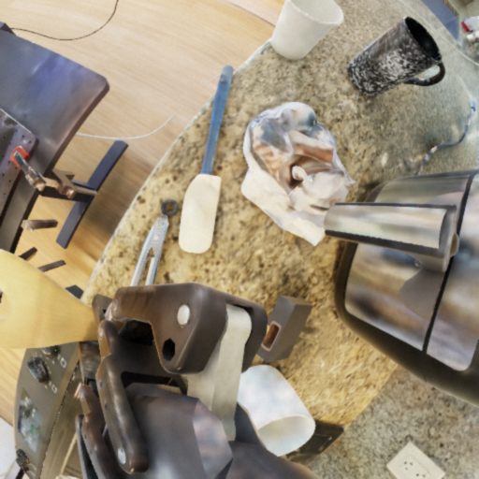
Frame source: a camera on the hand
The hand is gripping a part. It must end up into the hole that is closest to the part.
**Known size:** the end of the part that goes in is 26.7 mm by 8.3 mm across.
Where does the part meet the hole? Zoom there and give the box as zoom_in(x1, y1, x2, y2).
zoom_in(220, 290, 320, 390)
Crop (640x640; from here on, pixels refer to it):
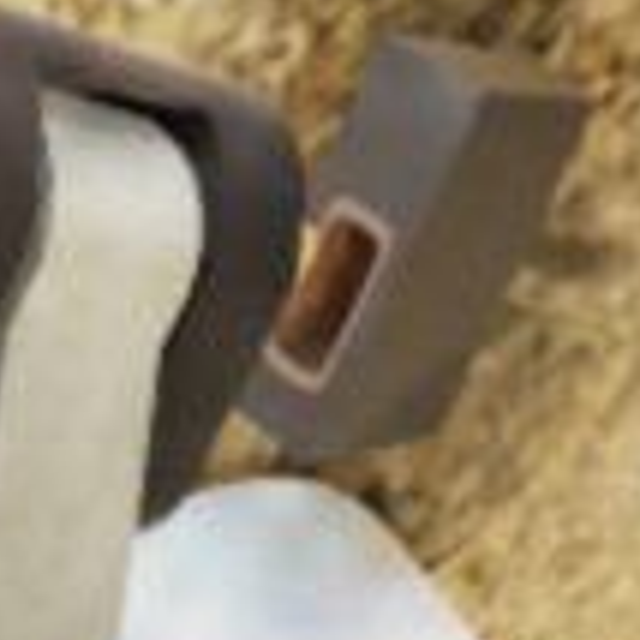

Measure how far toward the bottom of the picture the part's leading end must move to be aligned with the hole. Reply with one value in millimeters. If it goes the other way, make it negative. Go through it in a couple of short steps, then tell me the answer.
Leading end at (282, 282), hole at (326, 295)
Gap along the axis ≈ 17.2 mm
Pushed straight in, it lands at (336, 278)
Its miss has a component of 16.3 px toward the top of the picture
Scale that way ≈ 5.02 px/mm
Offset = 16.3 / 5.02 = 3.2 mm
=> 3.2

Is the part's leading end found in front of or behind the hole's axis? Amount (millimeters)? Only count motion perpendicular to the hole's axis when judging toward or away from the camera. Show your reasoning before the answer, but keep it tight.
Leading end at (282, 282), hole at (326, 295)
Gap along the axis ≈ 17.2 mm
Pushed straight in, it lands at (336, 278)
Its miss has a component of 11.6 px toward the viewer
Scale that way ≈ 4.17 px/mm
Offset = 11.6 / 4.17 = 2.8 mm
=> in front, 2.8 mm

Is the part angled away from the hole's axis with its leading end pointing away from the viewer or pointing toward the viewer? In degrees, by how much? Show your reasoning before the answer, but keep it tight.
If it were straight, the part would be seen about 38° from end-on
It's seen about 32° from end-on
Its back end leans 38 - 32 = 6° toward the viewer, so its leading end points away from the viewer
=> away, 6°
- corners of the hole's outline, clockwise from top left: (334, 208), (385, 242), (317, 381), (269, 345)
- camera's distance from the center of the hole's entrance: 30.3 cm
